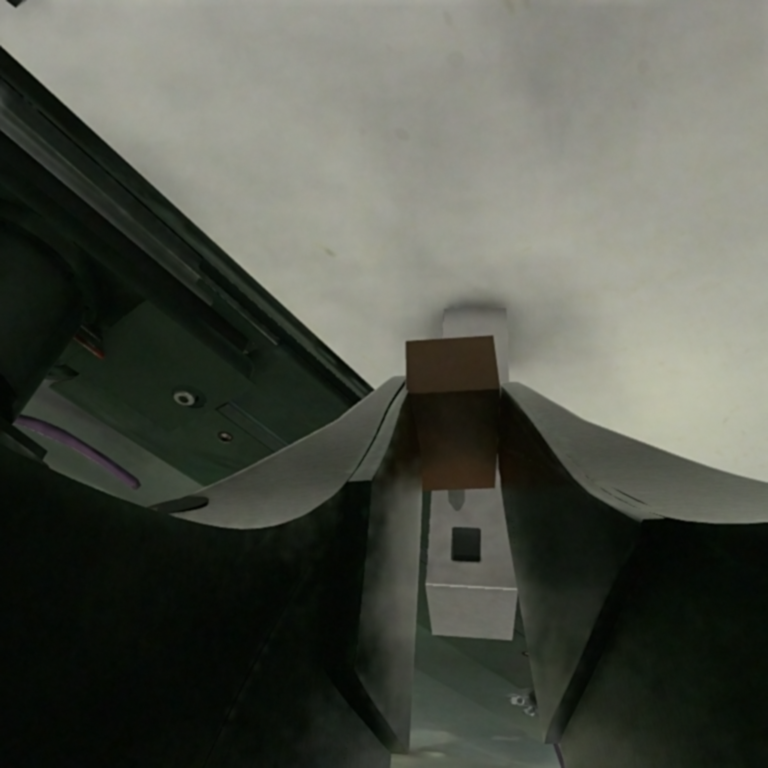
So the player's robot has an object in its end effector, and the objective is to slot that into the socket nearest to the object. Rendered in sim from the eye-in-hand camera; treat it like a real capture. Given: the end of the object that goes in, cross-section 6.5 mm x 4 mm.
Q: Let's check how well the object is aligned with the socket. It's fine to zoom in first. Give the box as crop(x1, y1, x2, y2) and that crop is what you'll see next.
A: crop(320, 410, 570, 660)
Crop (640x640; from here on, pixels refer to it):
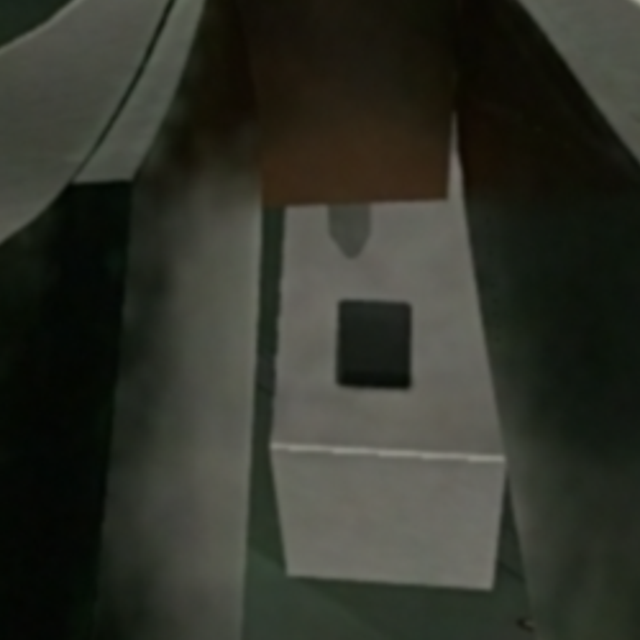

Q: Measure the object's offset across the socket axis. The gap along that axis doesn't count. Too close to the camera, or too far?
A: Too close.

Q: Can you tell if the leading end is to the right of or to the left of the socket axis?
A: Left

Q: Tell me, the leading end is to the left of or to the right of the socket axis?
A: Left

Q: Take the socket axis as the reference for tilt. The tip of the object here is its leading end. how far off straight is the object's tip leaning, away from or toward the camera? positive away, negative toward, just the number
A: +3°

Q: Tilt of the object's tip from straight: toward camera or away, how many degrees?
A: Away, 3°

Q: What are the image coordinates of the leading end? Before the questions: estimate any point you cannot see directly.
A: x=350, y=242

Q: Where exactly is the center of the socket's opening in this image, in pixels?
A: x=373, y=343

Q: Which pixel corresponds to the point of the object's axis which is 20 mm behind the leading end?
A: x=345, y=132

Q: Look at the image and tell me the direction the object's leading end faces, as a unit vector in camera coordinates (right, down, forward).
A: [0.11, 0.64, 0.76]

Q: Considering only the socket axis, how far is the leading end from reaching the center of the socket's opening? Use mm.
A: 31 mm

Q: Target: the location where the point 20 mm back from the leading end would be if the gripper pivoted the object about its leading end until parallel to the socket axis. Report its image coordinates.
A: x=345, y=121

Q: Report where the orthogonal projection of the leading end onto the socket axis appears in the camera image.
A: x=369, y=191

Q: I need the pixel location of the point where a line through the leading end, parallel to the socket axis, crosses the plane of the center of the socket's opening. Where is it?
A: x=357, y=390
